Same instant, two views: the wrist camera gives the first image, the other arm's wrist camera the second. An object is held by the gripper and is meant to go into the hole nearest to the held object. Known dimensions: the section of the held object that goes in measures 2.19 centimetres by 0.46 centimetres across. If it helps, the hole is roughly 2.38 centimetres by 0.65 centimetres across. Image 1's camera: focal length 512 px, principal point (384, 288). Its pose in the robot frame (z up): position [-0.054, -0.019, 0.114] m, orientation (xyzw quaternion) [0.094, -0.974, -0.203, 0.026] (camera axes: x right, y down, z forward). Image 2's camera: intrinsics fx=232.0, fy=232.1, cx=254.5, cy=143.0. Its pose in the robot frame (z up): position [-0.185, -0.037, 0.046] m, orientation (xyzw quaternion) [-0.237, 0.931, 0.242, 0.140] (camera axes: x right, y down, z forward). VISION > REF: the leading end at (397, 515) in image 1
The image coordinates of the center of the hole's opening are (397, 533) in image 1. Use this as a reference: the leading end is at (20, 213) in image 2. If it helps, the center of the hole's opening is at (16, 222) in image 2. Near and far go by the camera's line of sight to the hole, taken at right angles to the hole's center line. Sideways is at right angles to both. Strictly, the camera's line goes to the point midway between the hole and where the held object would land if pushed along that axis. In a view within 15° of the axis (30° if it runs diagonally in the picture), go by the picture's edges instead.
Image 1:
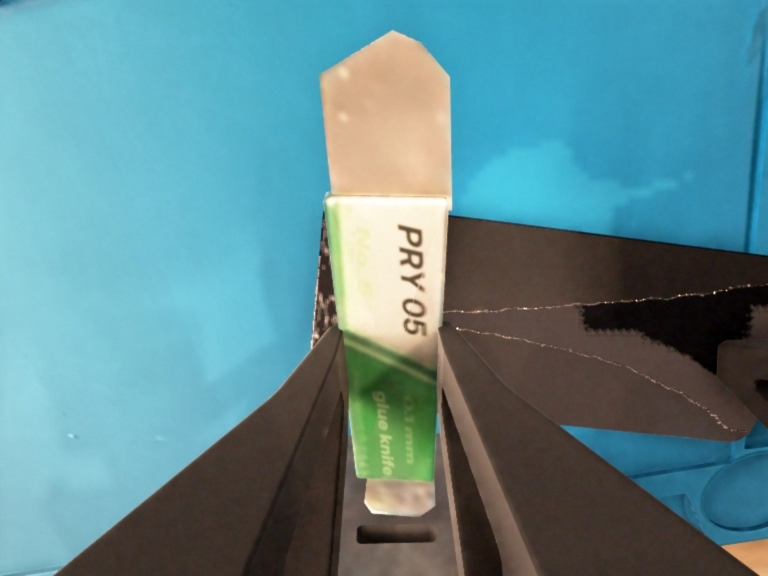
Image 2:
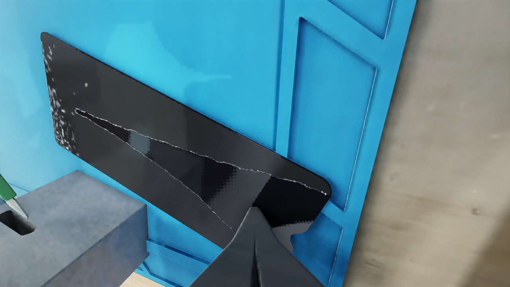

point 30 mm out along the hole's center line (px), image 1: (396, 452)
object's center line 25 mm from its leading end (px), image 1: (397, 459)
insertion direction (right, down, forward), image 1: [0.02, 0.92, 0.40]
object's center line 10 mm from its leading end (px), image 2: (10, 201)
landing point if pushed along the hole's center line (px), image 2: (22, 219)
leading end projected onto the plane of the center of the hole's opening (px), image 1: (397, 526)

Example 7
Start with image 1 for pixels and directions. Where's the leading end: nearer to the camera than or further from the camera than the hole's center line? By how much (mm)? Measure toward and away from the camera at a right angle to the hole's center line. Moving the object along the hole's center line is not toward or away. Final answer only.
2.6 mm further

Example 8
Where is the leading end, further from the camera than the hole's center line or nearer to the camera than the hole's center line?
further

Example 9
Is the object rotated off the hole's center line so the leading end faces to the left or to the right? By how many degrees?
0°

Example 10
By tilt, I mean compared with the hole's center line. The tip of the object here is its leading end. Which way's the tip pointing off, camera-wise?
Away from the camera.

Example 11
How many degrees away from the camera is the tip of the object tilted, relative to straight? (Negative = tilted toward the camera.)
9°

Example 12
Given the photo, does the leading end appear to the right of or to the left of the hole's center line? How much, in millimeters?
0.2 mm right

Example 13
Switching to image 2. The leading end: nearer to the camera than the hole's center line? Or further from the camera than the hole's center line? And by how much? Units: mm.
0.6 mm further
